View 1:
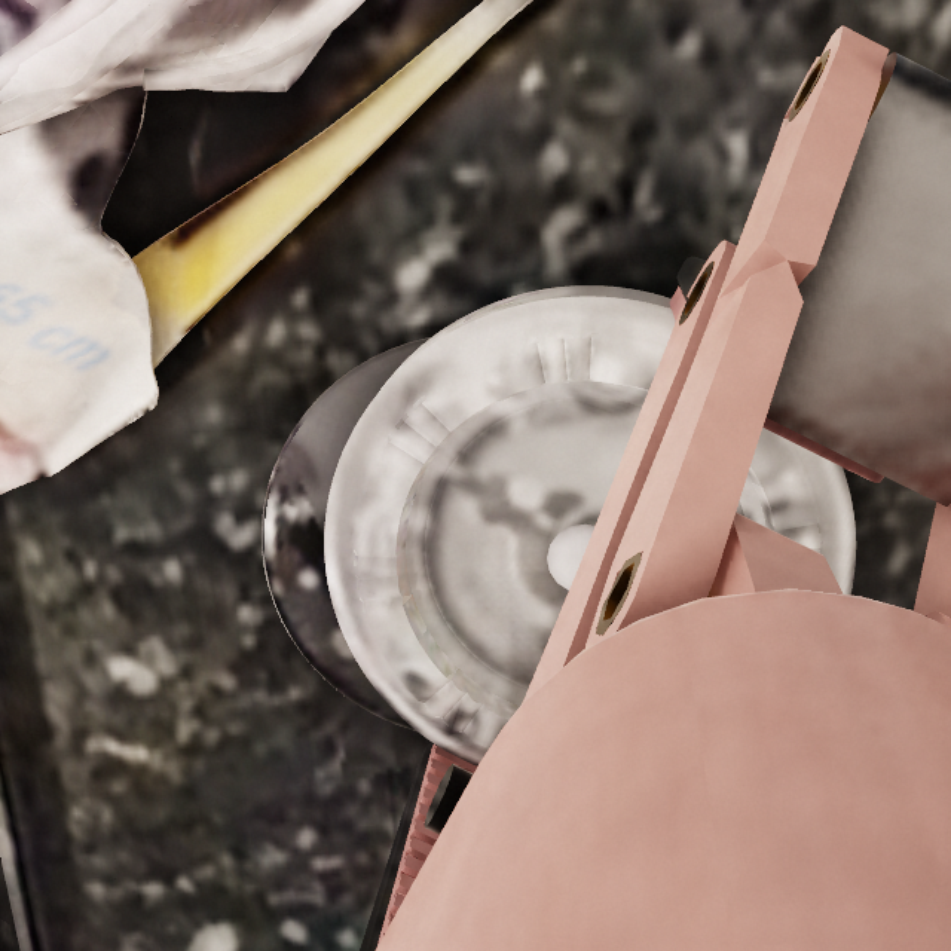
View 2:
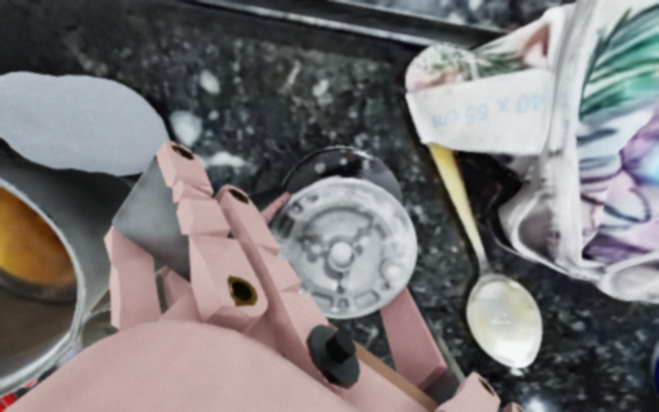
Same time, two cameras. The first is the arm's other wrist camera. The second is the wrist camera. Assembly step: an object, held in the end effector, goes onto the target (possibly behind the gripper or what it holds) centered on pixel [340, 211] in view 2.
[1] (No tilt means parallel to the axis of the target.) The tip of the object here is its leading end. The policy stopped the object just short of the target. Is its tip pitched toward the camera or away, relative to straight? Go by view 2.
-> Its tip is pitched away from the camera.
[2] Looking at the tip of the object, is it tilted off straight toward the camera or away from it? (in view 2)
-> Away
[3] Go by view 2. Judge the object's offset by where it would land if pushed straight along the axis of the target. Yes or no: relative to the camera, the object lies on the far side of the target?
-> Yes
